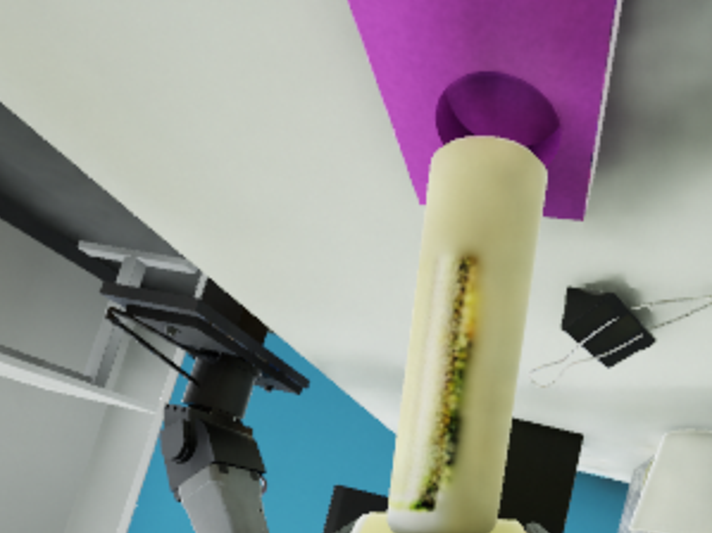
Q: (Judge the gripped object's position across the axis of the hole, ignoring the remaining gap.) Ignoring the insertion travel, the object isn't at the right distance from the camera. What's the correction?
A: Move it farther from the camera.
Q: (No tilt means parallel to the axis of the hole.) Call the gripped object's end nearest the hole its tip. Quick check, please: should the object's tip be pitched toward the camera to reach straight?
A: No
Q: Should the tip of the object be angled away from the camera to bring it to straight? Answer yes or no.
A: yes
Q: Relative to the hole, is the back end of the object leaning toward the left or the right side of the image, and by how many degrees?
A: Toward the right side, 9 degrees
